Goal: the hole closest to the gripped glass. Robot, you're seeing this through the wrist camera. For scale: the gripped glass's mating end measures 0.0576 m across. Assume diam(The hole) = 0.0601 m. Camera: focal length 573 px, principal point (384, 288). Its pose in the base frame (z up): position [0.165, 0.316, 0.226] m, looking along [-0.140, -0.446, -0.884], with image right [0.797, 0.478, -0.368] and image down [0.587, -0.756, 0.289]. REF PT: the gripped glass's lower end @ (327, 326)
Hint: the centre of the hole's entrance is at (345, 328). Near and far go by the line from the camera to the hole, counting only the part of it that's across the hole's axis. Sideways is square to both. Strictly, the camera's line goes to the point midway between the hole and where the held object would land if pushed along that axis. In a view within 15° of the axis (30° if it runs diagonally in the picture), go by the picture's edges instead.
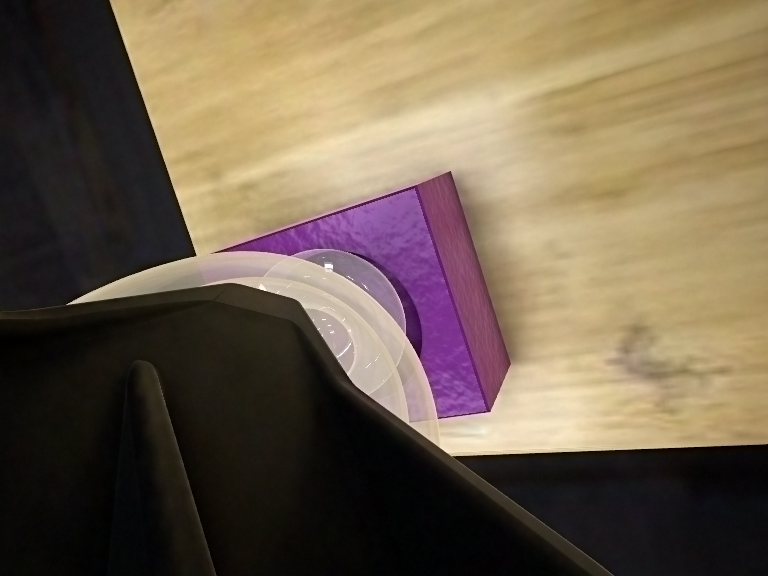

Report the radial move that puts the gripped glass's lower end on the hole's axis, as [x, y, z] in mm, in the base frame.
[4.7, -1.3, 0.0]
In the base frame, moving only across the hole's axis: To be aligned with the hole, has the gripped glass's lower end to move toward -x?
No
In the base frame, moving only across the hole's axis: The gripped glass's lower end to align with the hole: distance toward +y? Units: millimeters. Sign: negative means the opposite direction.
-1
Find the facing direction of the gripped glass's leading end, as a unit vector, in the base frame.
[-0.18, -0.20, -0.96]
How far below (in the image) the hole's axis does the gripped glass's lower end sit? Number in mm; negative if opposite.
-5
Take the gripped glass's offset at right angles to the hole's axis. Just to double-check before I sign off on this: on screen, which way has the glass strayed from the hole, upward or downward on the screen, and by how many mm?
Upward, 5 mm
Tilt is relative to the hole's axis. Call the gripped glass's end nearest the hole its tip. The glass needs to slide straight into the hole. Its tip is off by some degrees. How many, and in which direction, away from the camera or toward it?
14 degrees, away from the camera.
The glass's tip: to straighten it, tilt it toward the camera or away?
Toward, by 14°.
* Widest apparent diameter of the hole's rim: 160 px
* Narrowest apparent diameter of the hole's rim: 134 px
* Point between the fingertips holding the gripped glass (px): (246, 327)
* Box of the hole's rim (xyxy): [276, 250, 421, 401]
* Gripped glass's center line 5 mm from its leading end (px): (324, 330)
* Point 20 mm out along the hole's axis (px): (321, 349)
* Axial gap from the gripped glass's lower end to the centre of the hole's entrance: 8 mm
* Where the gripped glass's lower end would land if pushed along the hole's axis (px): (337, 318)
